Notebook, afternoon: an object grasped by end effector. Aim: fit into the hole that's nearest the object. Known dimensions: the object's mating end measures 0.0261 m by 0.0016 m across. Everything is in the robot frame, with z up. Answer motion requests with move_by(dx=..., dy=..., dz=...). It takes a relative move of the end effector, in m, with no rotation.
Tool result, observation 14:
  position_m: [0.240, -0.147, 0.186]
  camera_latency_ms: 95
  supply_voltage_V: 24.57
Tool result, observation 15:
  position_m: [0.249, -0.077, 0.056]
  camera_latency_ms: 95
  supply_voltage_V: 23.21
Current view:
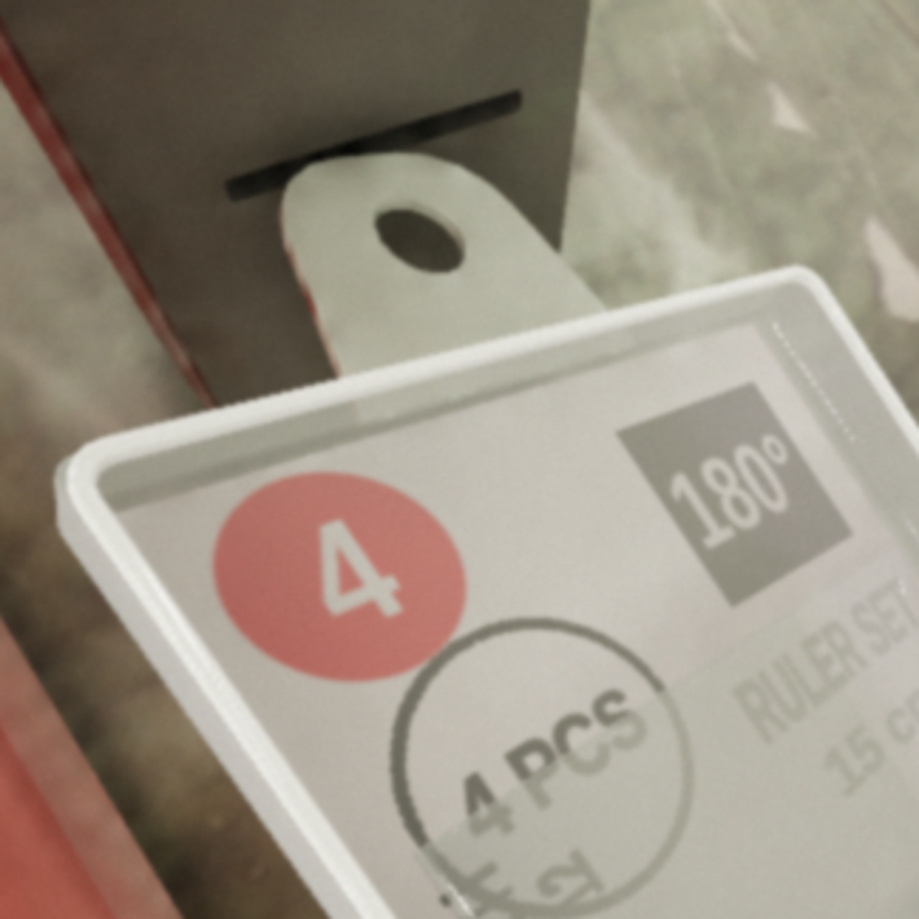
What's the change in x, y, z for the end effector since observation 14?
[0.009, 0.070, -0.130]
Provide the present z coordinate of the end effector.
0.056 m
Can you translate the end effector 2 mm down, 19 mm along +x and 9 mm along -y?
move_by(dx=0.019, dy=-0.009, dz=-0.002)
